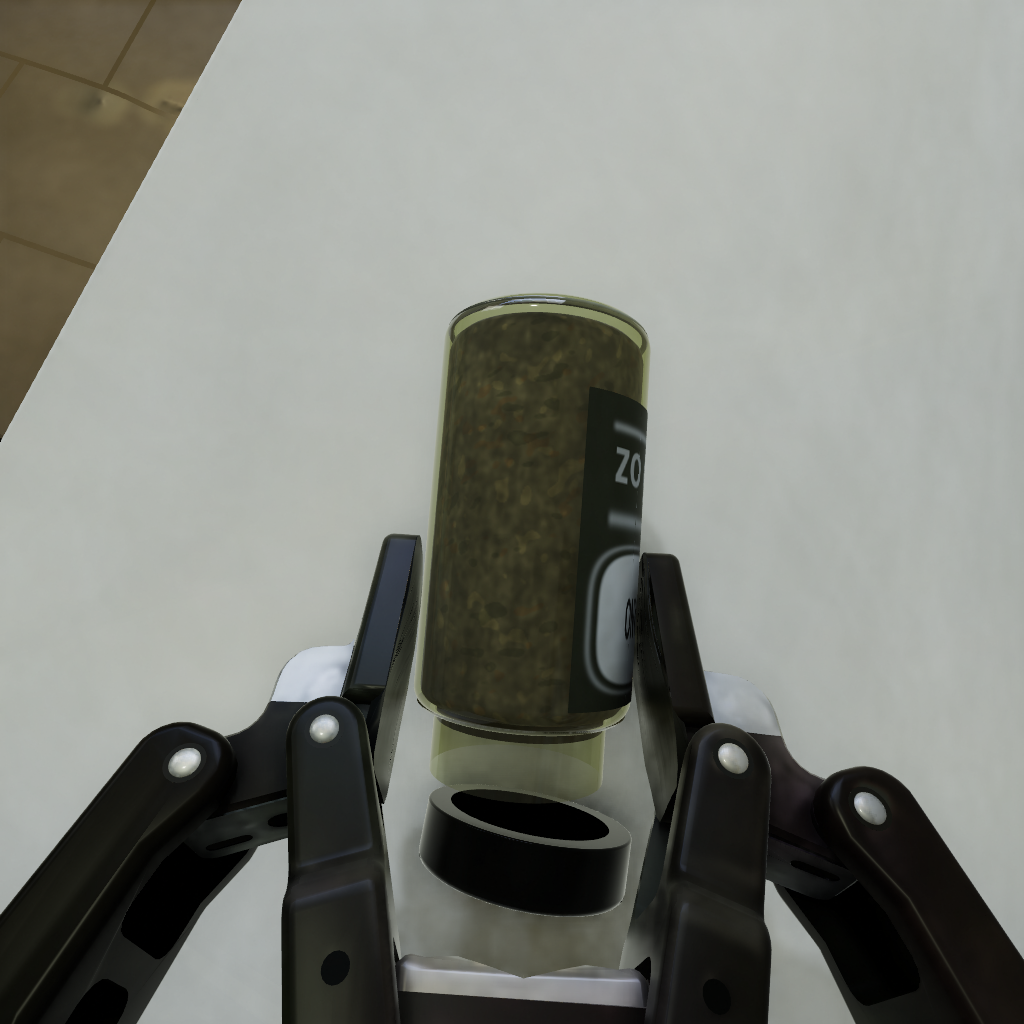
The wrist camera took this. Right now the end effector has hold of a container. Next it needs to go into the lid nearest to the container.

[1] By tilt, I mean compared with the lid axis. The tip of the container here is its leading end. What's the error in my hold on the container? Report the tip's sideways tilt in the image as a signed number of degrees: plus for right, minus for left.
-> 5°
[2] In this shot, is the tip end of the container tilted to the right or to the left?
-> It's tilted to the right.
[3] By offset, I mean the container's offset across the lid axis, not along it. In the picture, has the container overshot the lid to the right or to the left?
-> It has overshot to the left.
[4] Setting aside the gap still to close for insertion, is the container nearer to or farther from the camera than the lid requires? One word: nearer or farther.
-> nearer
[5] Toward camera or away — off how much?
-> 14 mm toward the camera.
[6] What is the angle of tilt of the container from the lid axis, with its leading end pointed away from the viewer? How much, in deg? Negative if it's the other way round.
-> 8
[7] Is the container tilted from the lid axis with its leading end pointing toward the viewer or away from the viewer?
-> away
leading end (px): [515, 770]
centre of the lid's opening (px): [529, 812]
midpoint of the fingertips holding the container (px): [529, 565]
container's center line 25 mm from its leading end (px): [524, 644]
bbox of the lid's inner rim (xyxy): [451, 789, 608, 840]
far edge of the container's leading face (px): [520, 745]
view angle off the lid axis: 77°
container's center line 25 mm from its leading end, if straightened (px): [536, 644]
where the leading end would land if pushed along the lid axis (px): [506, 825]
